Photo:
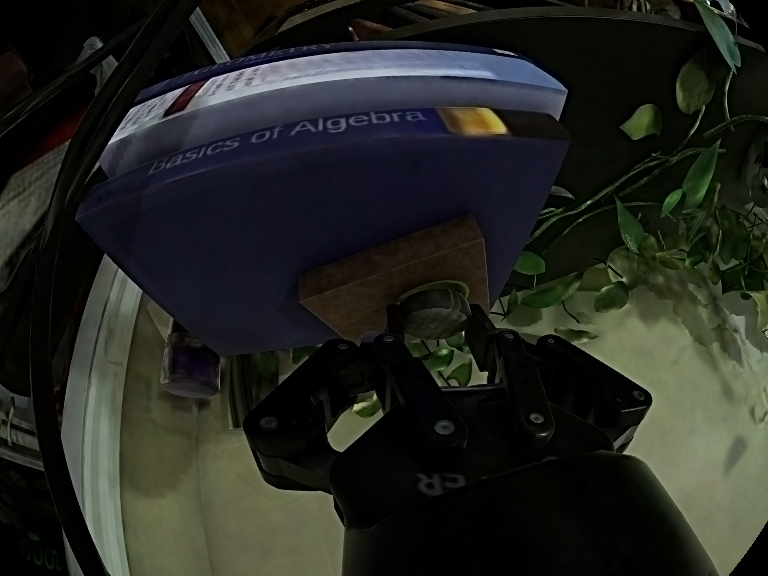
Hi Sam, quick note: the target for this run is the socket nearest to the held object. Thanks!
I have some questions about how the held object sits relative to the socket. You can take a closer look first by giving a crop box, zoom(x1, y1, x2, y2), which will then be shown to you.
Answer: zoom(370, 220, 520, 370)
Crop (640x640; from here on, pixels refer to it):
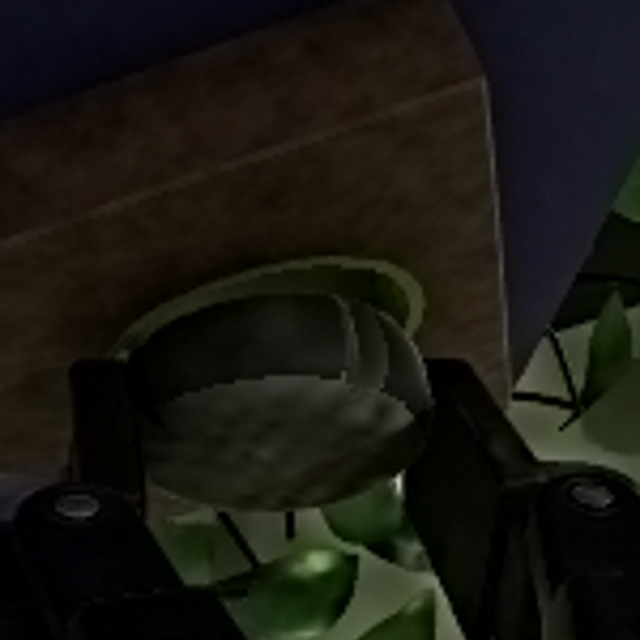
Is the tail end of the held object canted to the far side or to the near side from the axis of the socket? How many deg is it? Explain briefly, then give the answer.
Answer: If it were straight, the held object would be seen about 62° from end-on
It's seen about 55° from end-on
Its tail end leans 62 - 55 = 7° to the near side, so its leading end points to the far side
Final answer: 7 degrees to the near side
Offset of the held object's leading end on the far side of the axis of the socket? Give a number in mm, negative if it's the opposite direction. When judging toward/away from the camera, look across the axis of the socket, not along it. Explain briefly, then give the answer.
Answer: Leading end at (265, 359), socket at (263, 348)
Gap along the axis ≈ 4.0 mm
Pushed straight in, it lands at (258, 333)
Its miss has a component of 15.5 px to the near side
Scale that way ≈ 3.55 px/mm
Offset = 15.5 / 3.55 = 4.4 mm
Final answer: -4.4
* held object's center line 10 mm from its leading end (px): (272, 423)
